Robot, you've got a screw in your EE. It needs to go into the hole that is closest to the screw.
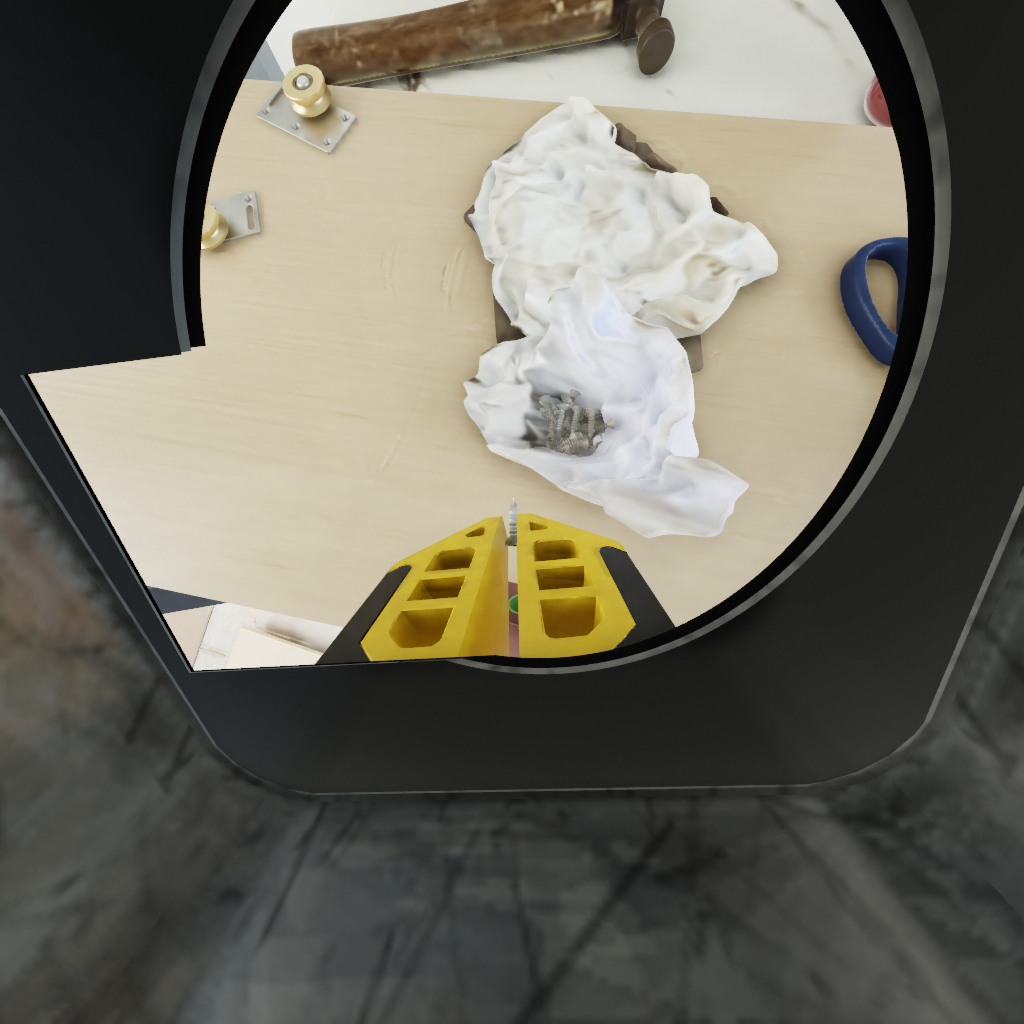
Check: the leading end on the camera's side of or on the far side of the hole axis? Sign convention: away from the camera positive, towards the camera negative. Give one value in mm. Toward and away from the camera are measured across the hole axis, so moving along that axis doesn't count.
-5.4
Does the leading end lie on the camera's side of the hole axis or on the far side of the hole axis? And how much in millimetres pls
camera's side, 5.4 mm
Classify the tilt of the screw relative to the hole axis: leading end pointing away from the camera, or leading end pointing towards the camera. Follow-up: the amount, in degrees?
towards, 11.0 degrees
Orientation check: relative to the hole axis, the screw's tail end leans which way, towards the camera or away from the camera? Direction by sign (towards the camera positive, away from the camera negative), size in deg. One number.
-11.0
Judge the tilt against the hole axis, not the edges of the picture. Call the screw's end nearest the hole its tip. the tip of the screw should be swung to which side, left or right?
right
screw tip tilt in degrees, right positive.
-2.3
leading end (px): [513, 545]
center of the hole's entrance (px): [523, 603]
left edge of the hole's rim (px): [509, 604]
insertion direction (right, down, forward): [0.05, 0.93, 0.37]
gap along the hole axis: 28.9 mm
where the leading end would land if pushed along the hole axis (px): [517, 613]
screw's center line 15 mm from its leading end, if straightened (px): [511, 503]
